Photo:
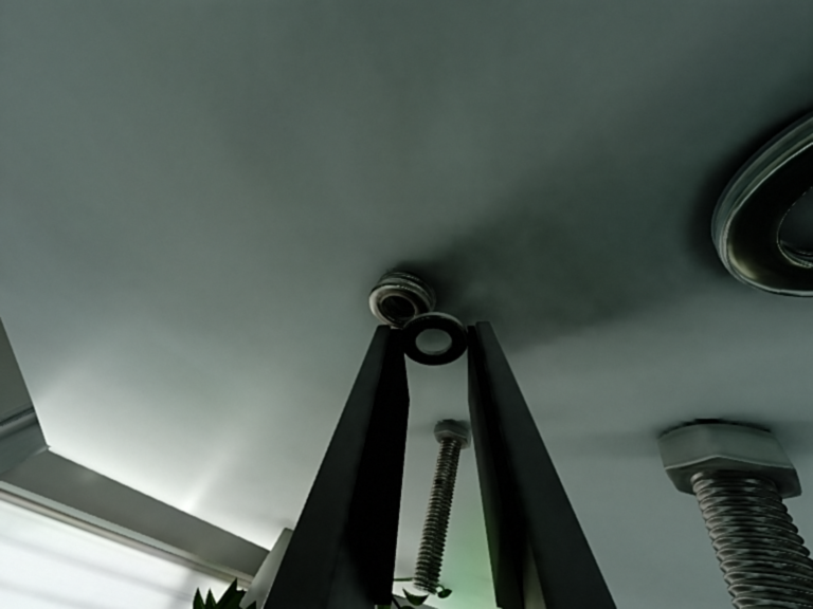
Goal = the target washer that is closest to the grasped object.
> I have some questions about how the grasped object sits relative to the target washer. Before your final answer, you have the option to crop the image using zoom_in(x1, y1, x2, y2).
zoom_in(300, 190, 550, 440)
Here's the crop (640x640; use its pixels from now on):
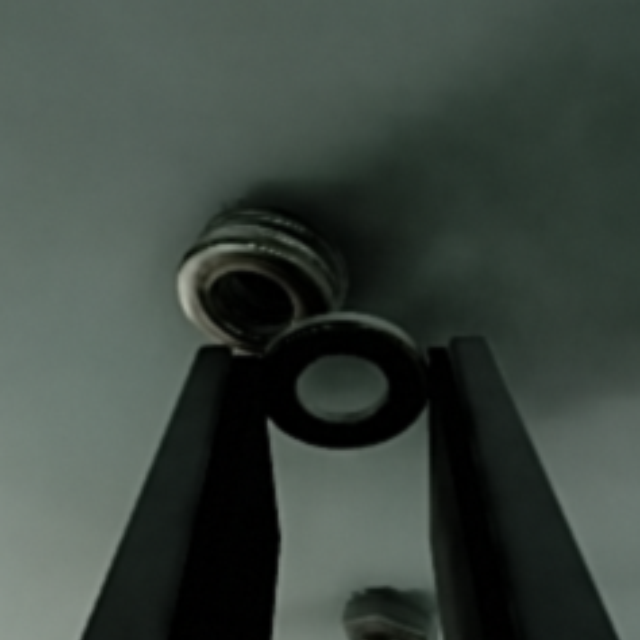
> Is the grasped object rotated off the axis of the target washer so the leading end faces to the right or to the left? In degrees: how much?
11° left
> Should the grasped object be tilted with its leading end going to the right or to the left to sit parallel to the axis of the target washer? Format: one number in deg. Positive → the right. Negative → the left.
11
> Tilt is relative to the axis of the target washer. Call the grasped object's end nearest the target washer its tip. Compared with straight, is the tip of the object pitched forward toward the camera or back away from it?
The tip is pitched back away from the camera.
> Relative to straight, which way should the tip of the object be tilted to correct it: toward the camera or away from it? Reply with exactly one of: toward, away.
toward
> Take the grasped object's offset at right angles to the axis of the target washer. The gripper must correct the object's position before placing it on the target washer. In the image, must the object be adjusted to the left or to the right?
To the left
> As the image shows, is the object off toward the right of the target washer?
Yes
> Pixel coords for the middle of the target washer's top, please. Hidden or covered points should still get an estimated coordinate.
(251, 305)
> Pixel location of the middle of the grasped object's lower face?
(342, 379)
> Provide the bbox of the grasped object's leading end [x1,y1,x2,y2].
[257, 311, 428, 439]
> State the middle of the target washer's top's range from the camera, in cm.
9.4 cm
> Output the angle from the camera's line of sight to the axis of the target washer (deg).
47
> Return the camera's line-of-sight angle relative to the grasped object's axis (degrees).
42
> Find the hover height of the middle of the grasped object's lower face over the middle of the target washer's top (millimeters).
5
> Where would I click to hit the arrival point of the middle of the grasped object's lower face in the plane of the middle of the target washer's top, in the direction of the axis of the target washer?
(351, 346)
